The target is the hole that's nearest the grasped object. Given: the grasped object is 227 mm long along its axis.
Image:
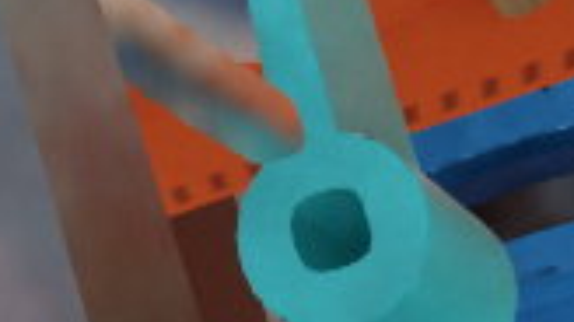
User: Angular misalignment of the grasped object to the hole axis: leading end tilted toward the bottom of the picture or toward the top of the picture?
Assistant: up
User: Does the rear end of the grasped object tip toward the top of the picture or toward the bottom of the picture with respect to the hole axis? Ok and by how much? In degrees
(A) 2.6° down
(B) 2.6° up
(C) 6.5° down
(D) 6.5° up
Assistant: C
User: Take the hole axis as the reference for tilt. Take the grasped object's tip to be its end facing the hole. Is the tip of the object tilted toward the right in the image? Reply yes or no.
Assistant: no
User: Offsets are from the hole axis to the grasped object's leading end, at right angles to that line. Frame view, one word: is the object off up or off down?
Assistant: up
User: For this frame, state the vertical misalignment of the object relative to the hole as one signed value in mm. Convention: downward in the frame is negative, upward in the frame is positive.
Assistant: +3 mm
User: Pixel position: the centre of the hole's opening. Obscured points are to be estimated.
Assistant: x=330, y=229
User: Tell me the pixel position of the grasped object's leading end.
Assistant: x=273, y=131
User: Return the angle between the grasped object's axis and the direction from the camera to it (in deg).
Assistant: 16.9°
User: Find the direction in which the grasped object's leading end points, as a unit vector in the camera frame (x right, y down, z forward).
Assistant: [0.39, 0.31, 0.87]
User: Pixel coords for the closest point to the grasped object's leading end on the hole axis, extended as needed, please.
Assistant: x=243, y=171
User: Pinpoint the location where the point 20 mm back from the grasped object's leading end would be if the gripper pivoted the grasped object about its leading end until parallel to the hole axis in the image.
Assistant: x=178, y=62
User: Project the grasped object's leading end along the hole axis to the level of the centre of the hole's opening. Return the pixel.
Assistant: x=358, y=193
